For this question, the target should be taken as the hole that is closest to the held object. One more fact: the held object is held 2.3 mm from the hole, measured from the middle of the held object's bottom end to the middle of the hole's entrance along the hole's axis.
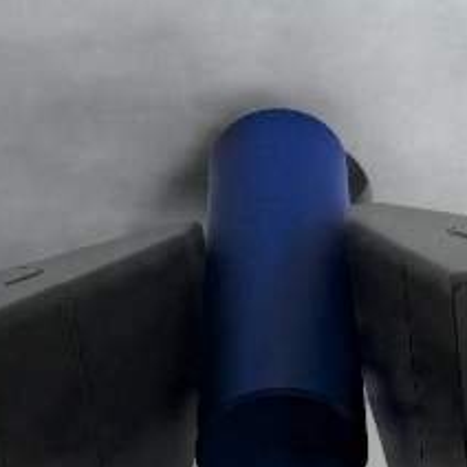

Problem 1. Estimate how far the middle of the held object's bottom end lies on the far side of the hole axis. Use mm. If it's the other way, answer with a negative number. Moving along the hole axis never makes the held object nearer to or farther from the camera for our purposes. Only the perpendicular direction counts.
-6
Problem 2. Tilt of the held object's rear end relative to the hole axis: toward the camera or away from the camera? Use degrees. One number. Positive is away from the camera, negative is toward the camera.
0.1
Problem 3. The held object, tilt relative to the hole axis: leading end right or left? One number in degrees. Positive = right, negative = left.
-3.5
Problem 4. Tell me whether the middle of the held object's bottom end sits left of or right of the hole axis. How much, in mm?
3 mm left
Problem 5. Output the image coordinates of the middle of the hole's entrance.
(299, 198)
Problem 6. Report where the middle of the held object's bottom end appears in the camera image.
(278, 164)
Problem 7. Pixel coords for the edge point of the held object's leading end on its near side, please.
(282, 106)
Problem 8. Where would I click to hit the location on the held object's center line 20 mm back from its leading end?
(279, 266)
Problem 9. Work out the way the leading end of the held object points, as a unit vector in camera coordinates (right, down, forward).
[-0.03, -0.54, 0.84]
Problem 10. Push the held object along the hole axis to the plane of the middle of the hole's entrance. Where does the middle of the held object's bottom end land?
(279, 154)
